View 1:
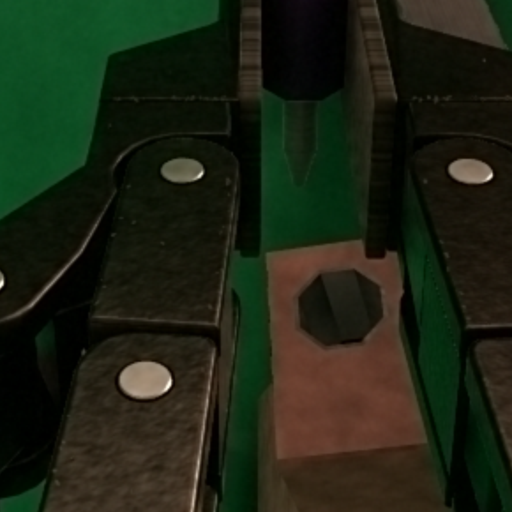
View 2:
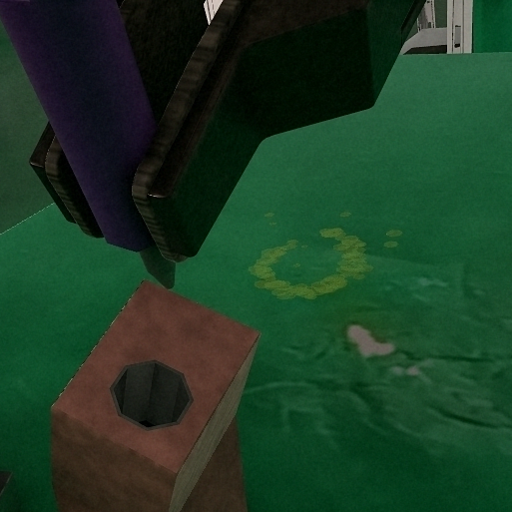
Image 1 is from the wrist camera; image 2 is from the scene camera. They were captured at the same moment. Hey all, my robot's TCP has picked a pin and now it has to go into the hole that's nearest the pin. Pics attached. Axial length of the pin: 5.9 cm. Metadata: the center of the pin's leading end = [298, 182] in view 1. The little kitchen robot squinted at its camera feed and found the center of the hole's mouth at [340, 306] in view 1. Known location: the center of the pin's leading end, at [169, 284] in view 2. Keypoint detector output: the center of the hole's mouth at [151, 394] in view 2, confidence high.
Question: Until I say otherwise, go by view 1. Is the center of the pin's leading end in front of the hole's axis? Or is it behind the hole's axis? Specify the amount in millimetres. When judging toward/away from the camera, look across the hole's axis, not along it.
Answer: 0 mm

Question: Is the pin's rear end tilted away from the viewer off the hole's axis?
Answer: Yes

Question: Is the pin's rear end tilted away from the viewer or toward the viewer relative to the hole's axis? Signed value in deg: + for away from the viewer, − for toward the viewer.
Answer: 12

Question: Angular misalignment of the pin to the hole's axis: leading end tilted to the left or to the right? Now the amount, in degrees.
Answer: Left, 15°

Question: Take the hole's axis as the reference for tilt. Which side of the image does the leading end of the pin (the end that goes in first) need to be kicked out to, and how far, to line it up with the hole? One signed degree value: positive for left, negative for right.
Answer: -15°
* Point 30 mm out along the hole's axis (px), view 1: [302, 191]
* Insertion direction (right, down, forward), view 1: [0.26, 0.66, 0.71]
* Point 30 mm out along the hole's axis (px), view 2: [168, 288]
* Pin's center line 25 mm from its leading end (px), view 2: [127, 180]
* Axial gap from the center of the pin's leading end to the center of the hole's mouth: 31 mm
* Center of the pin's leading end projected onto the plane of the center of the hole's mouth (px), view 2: [151, 396]
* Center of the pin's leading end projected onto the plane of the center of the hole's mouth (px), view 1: [338, 304]
